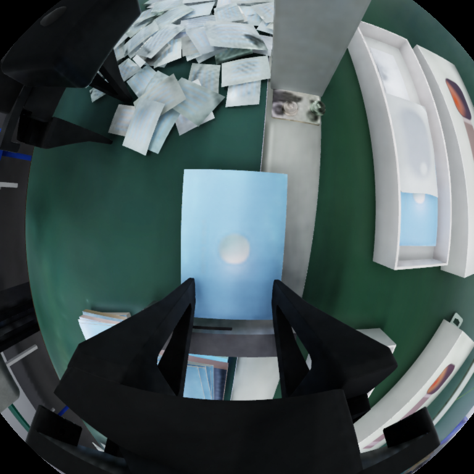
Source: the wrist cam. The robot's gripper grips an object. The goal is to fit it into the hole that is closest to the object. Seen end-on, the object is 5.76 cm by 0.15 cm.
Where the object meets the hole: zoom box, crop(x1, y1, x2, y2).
crop(80, 130, 360, 410)
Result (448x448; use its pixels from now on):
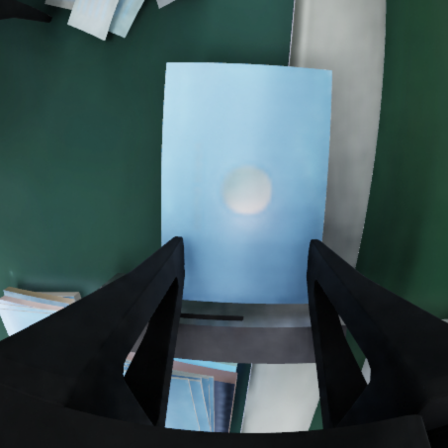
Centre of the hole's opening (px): (169, 314)
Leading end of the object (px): (239, 302)
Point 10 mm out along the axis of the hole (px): (165, 292)
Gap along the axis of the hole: 6.8 mm
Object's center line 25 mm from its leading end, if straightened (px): (235, 240)
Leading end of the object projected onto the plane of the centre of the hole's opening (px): (240, 317)
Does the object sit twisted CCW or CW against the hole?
It sits twisted 7° CCW.
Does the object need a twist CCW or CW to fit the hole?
It needs a 7° twist CW.
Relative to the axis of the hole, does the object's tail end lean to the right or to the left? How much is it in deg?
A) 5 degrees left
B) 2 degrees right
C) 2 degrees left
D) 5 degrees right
D
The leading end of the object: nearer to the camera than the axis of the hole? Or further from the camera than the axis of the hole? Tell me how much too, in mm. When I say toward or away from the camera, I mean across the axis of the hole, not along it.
7.2 mm nearer
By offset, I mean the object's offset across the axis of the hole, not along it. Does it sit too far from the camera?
No.
